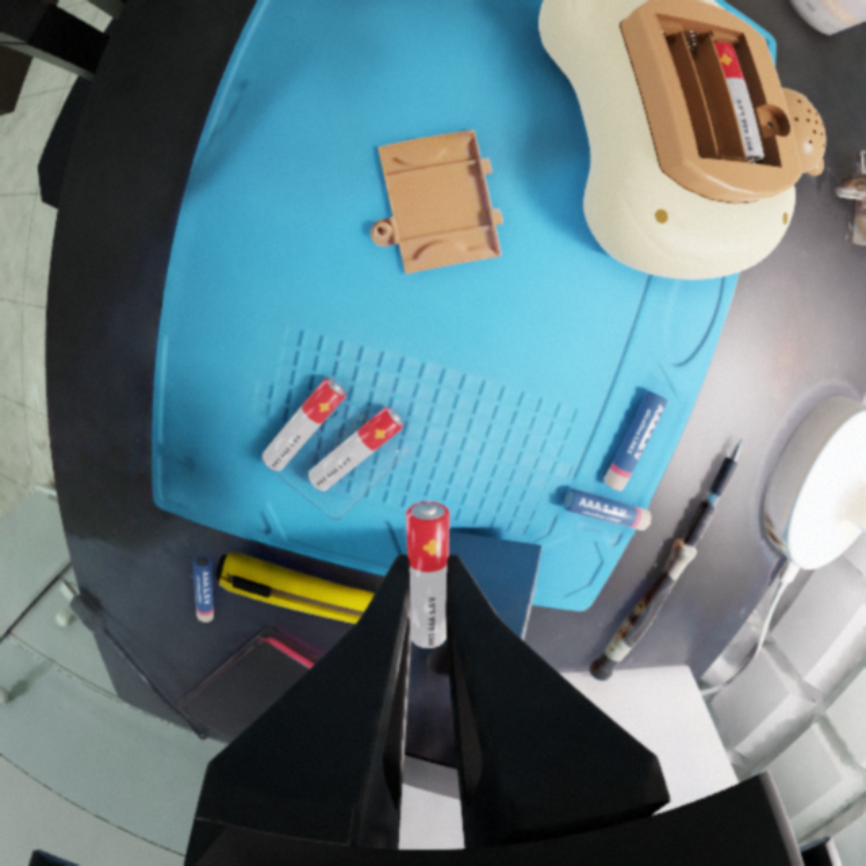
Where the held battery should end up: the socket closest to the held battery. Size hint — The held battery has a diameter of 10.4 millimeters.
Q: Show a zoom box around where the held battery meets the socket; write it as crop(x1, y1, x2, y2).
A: crop(300, 520, 500, 720)
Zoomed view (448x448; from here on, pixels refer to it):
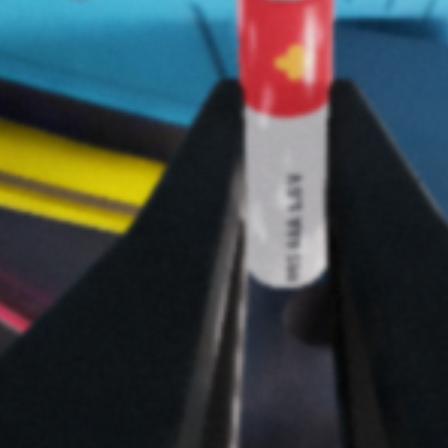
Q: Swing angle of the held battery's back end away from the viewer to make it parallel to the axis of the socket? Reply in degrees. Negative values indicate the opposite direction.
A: -1
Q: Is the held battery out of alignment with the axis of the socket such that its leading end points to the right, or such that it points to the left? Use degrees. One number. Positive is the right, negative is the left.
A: -1
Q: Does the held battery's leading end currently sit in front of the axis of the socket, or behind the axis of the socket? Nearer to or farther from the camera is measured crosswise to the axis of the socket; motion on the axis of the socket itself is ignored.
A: behind
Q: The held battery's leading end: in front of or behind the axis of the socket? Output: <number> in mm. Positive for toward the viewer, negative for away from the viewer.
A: -3.6
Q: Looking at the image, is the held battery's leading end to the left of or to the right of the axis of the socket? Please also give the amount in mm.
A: left, 5.4 mm
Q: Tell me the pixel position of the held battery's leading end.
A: (286, 262)
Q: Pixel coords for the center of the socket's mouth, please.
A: (327, 314)
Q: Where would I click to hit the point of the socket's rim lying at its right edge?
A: (372, 313)
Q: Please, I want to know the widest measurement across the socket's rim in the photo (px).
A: 89 px
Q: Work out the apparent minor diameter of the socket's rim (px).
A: 66 px
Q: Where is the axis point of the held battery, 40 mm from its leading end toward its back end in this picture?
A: (285, 3)
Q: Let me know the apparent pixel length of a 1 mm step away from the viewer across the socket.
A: 5.6
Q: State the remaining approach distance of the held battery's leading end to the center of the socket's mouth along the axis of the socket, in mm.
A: 6.8 mm
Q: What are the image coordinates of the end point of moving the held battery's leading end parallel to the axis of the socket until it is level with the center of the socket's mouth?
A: (287, 294)
